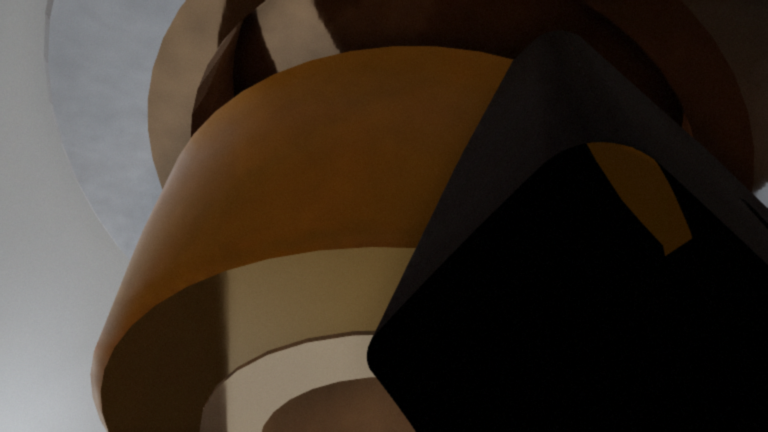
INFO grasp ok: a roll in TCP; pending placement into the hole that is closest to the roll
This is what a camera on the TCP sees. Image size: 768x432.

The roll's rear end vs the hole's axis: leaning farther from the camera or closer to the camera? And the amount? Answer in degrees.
0°
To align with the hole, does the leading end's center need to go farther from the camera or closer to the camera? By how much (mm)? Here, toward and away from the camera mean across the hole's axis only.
2.2 mm closer
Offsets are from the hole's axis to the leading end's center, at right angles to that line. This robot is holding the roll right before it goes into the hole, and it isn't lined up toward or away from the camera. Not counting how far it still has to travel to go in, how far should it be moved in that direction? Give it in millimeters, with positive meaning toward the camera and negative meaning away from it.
+2.2 mm
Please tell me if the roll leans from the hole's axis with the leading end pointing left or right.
left
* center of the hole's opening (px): [429, 199]
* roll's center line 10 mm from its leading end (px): [413, 356]
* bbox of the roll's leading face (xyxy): [166, 35, 684, 398]
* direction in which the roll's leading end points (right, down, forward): [0.07, -0.69, 0.72]
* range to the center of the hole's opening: 6.6 cm
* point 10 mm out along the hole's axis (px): [411, 281]
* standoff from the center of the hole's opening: 5.5 mm
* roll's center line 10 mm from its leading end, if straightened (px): [397, 353]
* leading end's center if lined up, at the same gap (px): [420, 242]
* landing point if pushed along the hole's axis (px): [427, 217]
